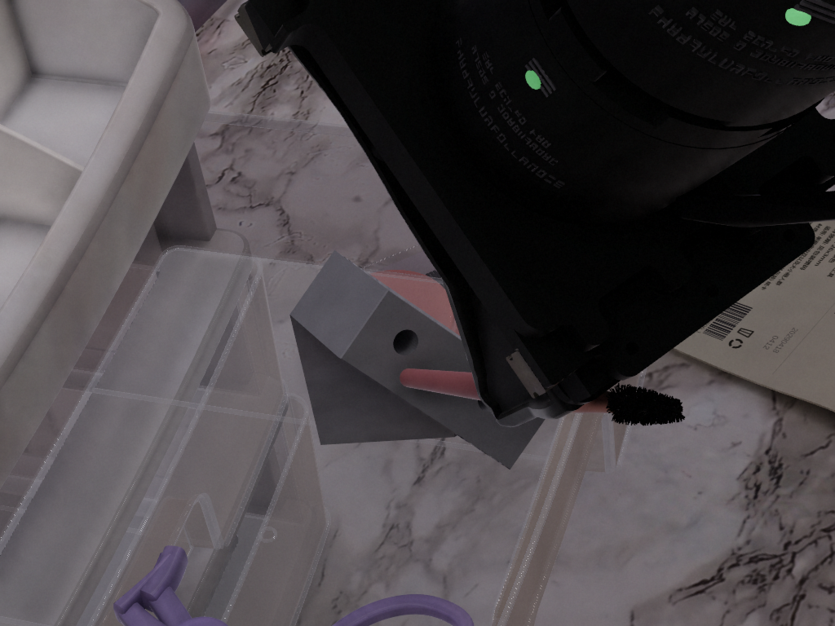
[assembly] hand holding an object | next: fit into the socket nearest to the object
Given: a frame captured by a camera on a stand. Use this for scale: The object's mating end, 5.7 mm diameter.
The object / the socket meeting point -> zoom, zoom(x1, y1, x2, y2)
zoom(320, 290, 490, 460)
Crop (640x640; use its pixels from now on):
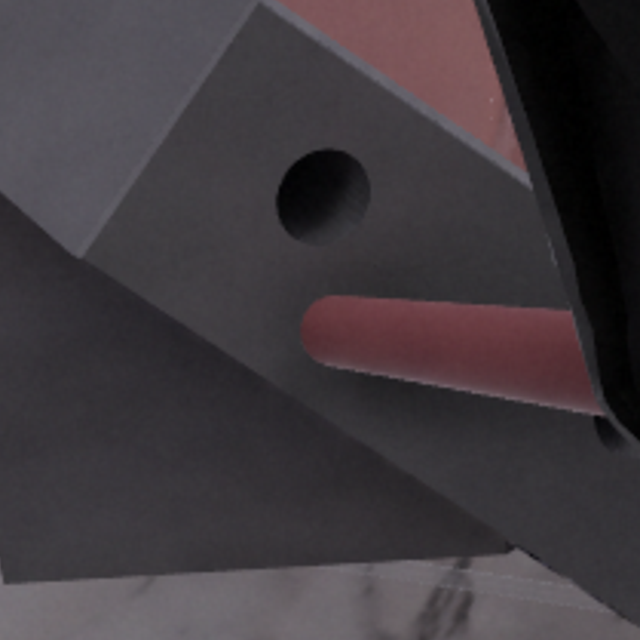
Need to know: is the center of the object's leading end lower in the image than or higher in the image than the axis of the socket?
lower
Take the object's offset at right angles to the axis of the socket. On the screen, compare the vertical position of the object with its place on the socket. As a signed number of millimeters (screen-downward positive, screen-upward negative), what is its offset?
+8.2 mm
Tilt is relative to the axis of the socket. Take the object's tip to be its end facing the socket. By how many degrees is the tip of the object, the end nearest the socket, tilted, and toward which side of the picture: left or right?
7° to the left
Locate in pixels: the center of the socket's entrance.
(323, 197)
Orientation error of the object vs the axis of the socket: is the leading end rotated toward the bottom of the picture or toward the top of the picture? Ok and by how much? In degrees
down, 14 degrees
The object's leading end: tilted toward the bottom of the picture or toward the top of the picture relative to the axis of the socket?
down
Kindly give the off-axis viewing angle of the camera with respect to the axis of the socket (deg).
27 degrees
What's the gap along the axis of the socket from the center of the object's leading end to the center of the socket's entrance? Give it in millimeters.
3.0 mm
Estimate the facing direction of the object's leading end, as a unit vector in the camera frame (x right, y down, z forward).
[-0.46, -0.03, 0.89]
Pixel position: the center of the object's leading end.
(326, 330)
